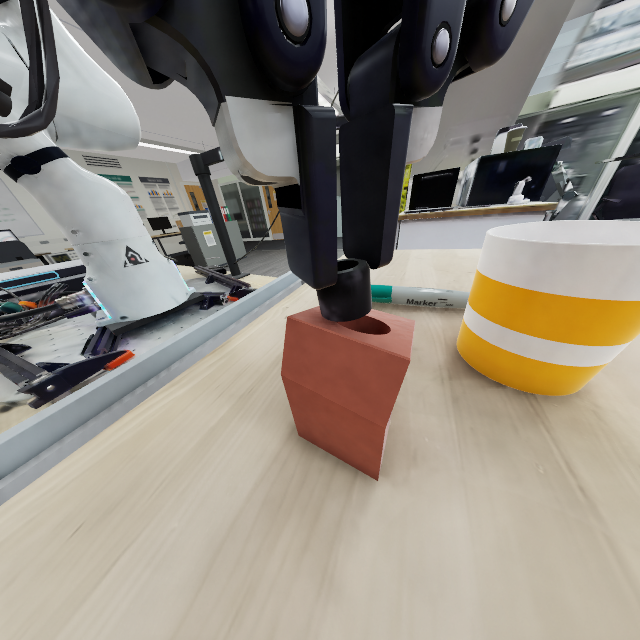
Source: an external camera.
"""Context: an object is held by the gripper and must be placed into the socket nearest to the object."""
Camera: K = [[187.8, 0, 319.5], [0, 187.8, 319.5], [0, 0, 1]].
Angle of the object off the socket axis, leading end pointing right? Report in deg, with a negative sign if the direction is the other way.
16
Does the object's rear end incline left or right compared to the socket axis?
Left
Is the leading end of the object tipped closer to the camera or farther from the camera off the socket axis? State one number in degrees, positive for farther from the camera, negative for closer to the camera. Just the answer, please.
15
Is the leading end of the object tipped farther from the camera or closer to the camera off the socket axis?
Farther
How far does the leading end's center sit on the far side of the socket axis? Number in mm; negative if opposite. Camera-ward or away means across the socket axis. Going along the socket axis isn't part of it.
-2.2
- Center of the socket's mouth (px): (361, 322)
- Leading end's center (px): (345, 308)
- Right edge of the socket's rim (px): (391, 329)
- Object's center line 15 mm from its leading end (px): (340, 271)
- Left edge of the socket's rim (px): (333, 315)
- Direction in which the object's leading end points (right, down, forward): [0.18, 0.85, 0.49]
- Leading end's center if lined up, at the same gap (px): (364, 310)
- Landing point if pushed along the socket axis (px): (343, 319)
